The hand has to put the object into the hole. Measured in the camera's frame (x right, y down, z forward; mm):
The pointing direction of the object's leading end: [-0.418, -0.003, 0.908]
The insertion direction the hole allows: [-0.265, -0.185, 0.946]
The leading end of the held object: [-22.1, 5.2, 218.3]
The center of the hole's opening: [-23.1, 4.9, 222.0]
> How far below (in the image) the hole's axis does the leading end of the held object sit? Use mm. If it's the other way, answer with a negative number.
-0.4
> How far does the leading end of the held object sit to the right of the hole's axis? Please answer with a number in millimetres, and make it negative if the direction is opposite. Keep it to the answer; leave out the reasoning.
0.0
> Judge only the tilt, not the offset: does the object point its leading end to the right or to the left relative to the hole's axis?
left
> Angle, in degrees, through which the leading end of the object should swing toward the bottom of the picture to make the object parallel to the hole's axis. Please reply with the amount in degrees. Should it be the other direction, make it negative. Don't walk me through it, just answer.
-10
